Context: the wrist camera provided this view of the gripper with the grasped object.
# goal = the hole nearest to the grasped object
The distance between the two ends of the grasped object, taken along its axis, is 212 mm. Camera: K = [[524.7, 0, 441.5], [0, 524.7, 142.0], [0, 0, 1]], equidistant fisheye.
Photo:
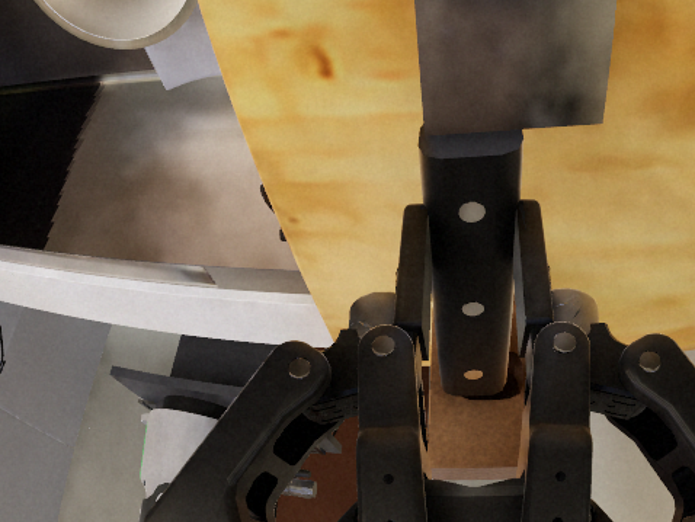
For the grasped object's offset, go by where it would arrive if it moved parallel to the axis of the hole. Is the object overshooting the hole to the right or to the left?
left
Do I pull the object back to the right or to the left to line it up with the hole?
right
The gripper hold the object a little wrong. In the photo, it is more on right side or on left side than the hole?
Left side
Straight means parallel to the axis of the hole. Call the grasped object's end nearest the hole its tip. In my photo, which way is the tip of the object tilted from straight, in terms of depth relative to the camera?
Toward the camera
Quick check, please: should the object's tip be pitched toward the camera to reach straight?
No
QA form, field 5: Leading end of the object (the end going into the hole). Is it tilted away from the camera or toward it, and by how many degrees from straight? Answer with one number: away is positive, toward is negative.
-10°
